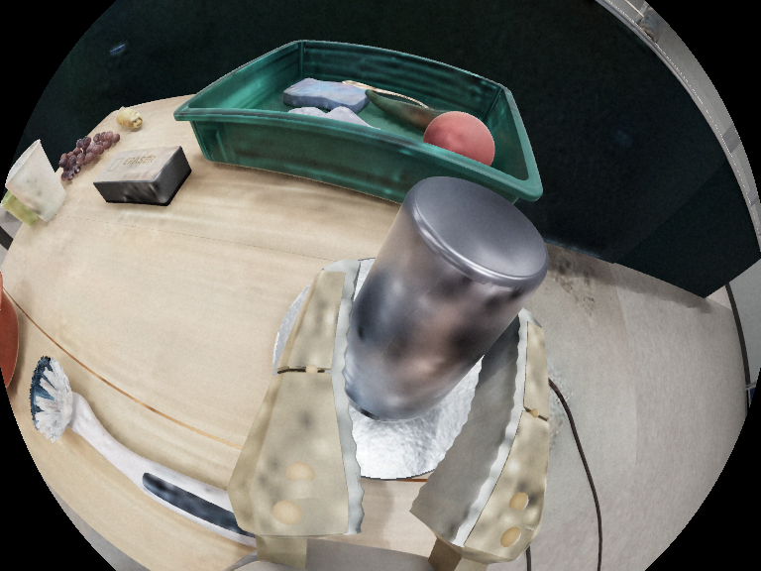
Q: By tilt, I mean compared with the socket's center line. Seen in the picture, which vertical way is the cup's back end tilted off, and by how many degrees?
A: Up, 12°

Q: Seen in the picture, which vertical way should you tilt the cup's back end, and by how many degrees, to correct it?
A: Down, 12°

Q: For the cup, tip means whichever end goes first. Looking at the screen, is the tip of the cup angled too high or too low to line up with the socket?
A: Too low

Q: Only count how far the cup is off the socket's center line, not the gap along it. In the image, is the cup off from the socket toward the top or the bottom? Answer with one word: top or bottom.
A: top

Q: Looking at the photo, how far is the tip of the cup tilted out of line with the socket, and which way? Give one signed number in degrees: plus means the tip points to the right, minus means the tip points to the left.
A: -4°
